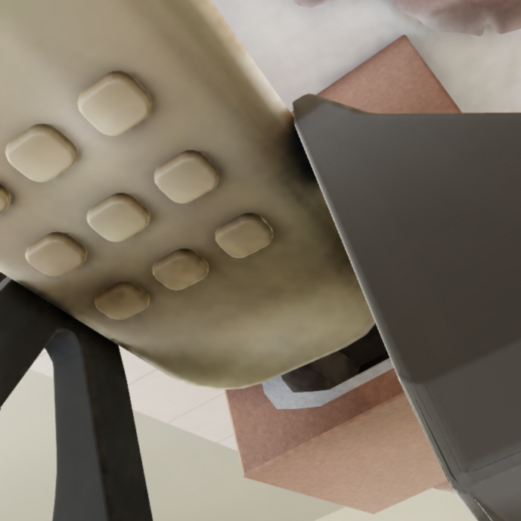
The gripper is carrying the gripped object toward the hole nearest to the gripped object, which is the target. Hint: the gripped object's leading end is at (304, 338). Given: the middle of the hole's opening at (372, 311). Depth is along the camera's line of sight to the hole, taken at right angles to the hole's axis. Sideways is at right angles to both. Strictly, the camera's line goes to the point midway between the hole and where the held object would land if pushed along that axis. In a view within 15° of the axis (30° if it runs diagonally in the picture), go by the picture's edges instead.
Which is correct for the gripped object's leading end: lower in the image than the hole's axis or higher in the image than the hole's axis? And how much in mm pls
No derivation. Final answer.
lower, 12.0 mm

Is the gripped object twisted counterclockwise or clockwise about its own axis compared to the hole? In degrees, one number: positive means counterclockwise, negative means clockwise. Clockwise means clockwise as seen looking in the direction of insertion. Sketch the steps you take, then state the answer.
Across its leading end, its midline runs from (243, 365) to (370, 308)
Matched to the hole, that would run from (244, 371) to (369, 303)
So it's rolled about 5° clockwise
=> -5

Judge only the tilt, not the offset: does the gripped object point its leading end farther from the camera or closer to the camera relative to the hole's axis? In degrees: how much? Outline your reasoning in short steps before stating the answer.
Leading end at (304, 338)
50 mm back along its center line: (112, 163)
If it were straight, that would be at (108, 204)
The difference has a component of 26.0 px farther from the camera
At about 4.26 px/mm, that's 26.0 / 4.26 = 6.1 mm
Its tail end leans asin(6.1 / 50) = 7° that way, so its leading end points closer to the camera
=> closer, 7°

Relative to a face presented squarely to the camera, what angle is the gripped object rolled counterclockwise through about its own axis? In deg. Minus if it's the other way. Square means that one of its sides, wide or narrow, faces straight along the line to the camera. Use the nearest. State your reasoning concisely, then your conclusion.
Across its leading end, its midline runs from (243, 365) to (370, 308)
Square to the camera, that would run from (254, 394) to (354, 283)
So it's rolled about 31° clockwise
=> -31

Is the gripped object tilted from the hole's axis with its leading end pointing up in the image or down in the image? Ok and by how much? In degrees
down, 5°

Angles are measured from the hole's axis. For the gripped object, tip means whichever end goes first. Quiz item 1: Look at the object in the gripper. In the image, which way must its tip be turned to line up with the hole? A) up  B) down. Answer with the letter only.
A

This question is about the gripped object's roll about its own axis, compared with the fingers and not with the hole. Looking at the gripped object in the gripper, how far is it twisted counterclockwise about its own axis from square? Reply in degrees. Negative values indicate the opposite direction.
-6

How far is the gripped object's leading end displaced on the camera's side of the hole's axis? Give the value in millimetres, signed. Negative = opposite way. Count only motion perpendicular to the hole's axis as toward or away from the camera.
-2.6
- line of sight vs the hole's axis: 32°
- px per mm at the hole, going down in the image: 5.1
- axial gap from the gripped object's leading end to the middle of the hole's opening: 8.4 mm
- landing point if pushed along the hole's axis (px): (325, 352)
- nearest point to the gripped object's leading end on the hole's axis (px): (354, 294)
